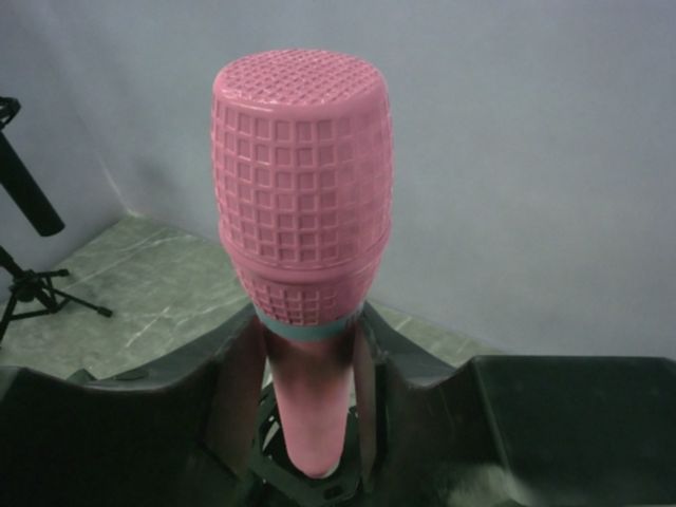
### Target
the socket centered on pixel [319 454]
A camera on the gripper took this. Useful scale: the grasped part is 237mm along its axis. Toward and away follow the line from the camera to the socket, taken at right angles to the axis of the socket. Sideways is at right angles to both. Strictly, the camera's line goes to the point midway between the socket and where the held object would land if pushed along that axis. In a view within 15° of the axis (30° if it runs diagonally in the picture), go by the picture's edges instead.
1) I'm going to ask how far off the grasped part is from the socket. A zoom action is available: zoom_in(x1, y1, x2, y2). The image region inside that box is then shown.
zoom_in(260, 367, 400, 507)
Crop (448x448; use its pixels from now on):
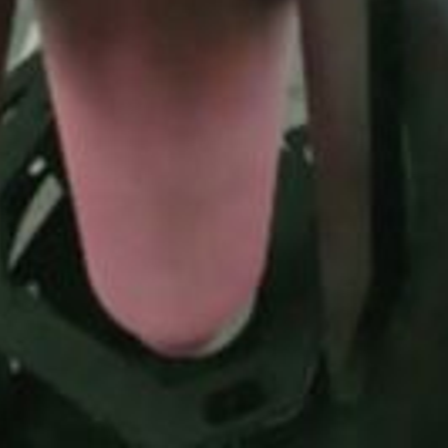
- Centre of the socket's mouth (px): (191,282)
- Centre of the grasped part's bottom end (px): (179,313)
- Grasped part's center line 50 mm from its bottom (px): (175,214)
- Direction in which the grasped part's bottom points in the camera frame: [-0.03, 0.72, 0.69]
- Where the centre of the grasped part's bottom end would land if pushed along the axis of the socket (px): (195,348)
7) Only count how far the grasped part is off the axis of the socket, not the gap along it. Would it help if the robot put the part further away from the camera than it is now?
Yes
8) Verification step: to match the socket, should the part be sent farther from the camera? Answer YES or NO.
YES
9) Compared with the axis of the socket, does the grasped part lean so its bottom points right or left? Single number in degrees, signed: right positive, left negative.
-7
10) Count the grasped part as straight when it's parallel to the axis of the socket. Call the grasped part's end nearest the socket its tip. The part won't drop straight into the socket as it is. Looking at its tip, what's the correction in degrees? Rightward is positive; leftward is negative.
+7°
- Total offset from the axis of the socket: 13 mm
